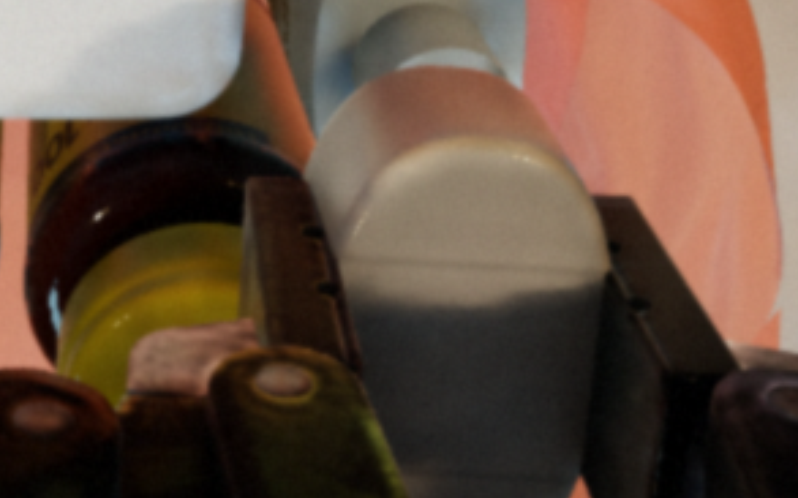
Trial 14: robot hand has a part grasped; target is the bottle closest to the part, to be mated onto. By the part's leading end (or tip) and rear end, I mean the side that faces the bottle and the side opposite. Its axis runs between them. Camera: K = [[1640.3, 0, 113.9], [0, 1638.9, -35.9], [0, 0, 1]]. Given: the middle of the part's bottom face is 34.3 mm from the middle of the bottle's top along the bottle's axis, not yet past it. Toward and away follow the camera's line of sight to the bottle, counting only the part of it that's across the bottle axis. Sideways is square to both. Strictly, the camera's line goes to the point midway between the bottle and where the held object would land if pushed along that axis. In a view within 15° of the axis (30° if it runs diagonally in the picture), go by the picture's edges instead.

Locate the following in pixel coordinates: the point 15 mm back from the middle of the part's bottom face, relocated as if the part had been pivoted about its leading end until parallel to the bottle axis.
[455, 357]
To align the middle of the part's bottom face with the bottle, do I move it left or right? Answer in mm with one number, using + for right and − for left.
9.3
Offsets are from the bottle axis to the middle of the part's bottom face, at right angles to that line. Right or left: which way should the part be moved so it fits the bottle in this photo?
right
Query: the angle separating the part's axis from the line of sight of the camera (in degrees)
28
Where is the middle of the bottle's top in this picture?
[444, 114]
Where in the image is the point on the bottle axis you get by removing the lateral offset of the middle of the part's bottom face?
[517, 265]
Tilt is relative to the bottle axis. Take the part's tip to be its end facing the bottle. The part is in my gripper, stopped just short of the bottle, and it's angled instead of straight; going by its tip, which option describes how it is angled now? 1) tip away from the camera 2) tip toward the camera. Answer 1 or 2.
1
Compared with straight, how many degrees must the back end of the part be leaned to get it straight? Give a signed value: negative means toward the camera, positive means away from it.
+7°
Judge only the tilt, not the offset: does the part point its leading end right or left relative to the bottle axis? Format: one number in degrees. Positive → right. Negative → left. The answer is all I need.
0
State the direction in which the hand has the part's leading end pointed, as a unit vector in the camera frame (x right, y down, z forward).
[0.02, -0.26, 0.96]
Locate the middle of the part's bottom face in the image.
[422, 271]
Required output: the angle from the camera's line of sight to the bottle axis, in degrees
30
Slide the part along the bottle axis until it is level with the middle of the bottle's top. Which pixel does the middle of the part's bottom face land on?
[363, 119]
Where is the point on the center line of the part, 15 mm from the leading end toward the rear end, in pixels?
[448, 341]
